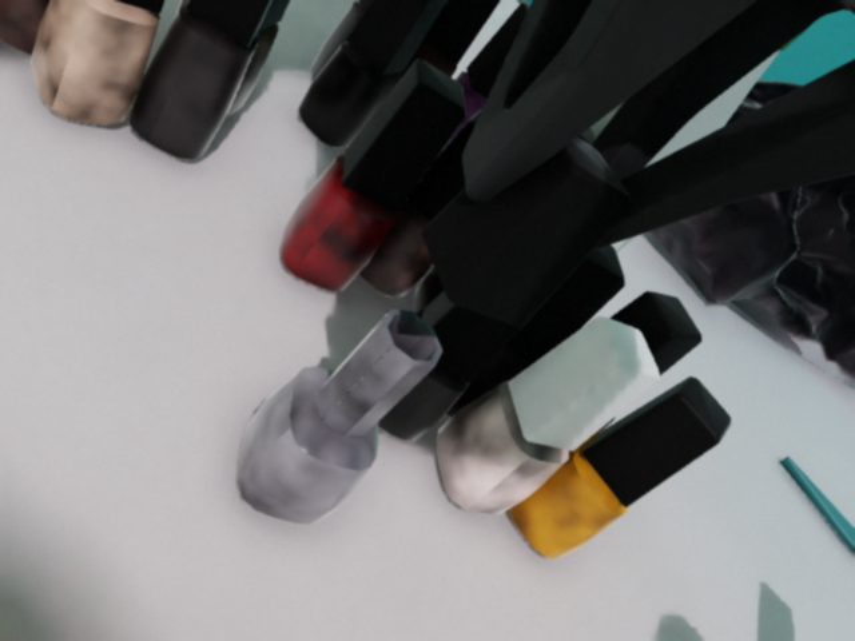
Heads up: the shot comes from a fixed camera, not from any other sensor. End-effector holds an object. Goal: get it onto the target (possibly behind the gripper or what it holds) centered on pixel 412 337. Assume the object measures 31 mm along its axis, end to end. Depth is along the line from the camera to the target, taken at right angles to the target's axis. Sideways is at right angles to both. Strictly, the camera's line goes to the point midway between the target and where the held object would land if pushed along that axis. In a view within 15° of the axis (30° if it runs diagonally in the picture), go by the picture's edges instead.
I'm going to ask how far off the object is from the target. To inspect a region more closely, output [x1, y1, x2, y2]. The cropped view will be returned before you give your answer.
[340, 110, 640, 410]
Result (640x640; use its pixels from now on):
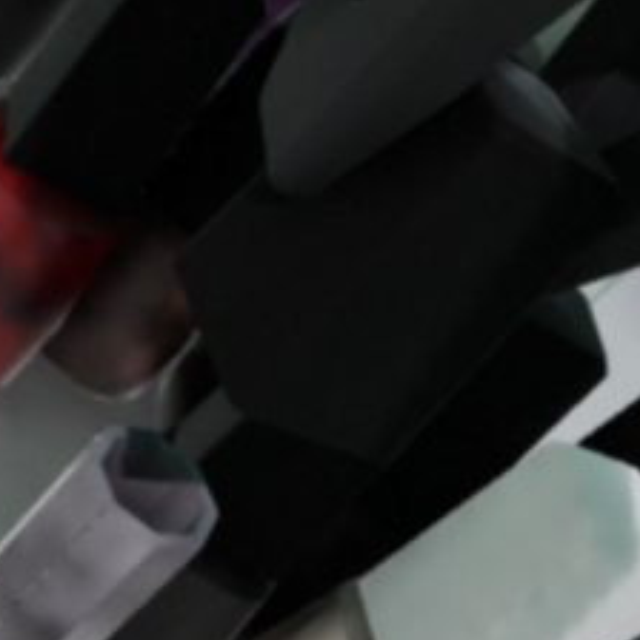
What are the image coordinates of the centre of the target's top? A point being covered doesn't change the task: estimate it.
(154, 485)
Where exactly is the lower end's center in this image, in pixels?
(280, 361)
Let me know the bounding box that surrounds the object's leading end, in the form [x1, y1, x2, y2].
[167, 253, 393, 469]
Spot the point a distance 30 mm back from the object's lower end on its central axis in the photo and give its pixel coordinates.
(521, 111)
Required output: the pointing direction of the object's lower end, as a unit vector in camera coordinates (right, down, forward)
[-0.61, 0.63, 0.48]
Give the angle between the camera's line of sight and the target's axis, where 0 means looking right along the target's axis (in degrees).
53°
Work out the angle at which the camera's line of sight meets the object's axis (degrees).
66°
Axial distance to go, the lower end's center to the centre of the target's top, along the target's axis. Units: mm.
20 mm
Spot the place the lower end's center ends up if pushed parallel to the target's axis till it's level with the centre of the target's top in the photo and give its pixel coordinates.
(155, 490)
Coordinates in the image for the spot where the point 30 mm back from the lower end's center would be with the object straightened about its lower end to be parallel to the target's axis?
(513, 120)
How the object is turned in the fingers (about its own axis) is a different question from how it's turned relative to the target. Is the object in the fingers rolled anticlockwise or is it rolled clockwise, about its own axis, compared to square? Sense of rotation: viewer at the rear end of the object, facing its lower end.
anticlockwise
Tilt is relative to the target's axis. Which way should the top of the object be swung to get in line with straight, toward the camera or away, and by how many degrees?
Toward the camera, 6°
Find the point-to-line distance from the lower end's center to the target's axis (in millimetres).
1 mm
